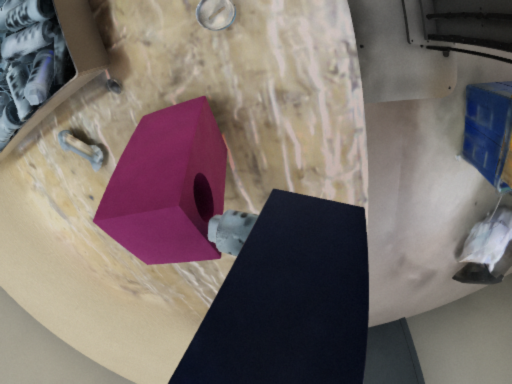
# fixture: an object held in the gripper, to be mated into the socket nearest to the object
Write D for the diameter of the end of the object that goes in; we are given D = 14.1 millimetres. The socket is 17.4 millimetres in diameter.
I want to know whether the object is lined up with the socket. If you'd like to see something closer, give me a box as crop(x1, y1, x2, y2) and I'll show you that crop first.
crop(130, 100, 350, 320)
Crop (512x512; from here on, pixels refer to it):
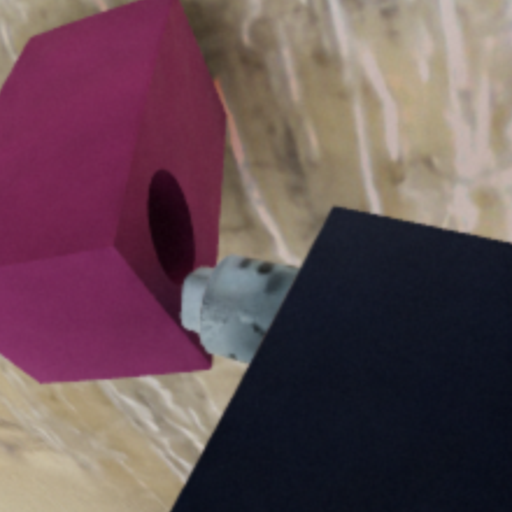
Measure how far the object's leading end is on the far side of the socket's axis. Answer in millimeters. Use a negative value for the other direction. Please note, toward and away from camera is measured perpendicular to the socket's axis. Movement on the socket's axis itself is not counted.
-4.7
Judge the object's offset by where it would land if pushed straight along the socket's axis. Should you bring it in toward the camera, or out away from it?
Out away from it
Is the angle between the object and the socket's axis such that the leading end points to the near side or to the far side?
far side
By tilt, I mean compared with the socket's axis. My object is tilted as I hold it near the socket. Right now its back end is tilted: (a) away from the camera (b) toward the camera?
b
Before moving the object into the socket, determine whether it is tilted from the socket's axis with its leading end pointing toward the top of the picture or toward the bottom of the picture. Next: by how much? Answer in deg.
20° up
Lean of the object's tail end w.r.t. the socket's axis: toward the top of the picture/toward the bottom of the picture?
down
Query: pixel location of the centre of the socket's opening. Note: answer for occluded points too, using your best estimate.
(173, 227)
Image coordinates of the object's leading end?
(190, 295)
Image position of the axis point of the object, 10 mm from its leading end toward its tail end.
(258, 312)
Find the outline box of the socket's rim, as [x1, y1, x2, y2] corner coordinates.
[147, 169, 194, 285]
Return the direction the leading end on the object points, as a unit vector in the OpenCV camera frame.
[-0.96, -0.18, 0.23]
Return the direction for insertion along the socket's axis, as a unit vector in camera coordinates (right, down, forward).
[-0.97, 0.18, 0.15]
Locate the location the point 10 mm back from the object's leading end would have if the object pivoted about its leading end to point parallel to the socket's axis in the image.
(259, 285)
